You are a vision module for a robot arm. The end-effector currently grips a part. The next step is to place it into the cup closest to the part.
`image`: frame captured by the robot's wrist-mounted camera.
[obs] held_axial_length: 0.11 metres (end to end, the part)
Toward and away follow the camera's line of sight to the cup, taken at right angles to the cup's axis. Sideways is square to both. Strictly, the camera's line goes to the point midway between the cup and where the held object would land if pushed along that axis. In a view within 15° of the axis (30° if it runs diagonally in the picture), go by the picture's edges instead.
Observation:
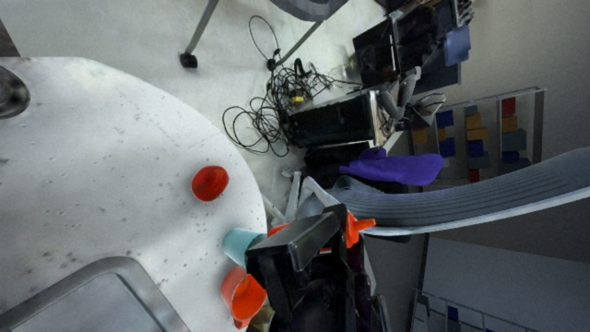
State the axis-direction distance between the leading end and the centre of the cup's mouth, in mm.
24.4 mm

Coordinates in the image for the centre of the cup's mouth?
(260, 254)

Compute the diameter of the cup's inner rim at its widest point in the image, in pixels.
42 px

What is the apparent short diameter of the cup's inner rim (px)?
28 px

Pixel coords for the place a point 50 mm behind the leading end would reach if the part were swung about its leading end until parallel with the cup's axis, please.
(310, 254)

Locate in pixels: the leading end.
(276, 242)

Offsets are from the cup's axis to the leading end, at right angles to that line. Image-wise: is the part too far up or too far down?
Too far up

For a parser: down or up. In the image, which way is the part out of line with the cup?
up

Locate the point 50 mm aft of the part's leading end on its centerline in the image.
(313, 237)

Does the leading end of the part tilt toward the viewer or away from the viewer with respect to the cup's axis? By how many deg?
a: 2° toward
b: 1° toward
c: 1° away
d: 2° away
a

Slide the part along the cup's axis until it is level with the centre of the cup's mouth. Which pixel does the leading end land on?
(263, 237)

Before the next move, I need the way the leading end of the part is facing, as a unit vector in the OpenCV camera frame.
[-0.82, 0.30, 0.49]

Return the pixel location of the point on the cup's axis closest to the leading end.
(273, 260)

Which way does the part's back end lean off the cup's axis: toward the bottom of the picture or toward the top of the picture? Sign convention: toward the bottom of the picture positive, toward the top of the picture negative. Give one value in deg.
-18
